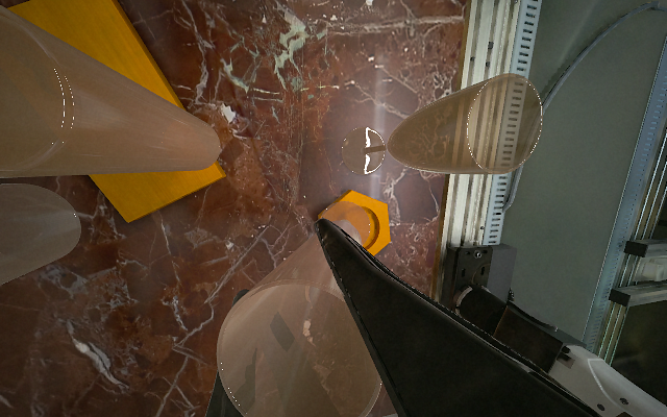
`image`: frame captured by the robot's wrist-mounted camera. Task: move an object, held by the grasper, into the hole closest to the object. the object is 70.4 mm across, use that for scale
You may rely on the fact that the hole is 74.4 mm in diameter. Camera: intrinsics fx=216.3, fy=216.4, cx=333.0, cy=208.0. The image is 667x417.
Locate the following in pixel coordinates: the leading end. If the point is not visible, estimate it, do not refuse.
(344, 226)

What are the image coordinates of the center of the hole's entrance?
(357, 230)

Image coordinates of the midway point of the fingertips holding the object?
(288, 263)

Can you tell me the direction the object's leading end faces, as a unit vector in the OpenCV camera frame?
[0.10, -0.06, 0.99]

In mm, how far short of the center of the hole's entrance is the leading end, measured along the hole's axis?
Unclear from this far: probably 13 to 47 mm. A closer look would settle it.

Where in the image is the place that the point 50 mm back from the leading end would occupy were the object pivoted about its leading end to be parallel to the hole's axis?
(356, 238)

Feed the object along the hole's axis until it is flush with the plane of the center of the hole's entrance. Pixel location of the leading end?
(340, 223)

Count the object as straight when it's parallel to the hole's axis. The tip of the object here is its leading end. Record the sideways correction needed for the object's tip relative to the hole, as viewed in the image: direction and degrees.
Left, 19.1°

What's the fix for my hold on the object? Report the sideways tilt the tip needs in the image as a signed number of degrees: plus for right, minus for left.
-19.1°

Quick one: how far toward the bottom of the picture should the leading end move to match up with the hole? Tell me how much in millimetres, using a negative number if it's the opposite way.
+12

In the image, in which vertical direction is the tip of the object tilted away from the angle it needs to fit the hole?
Down

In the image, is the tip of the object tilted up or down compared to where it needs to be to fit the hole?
down
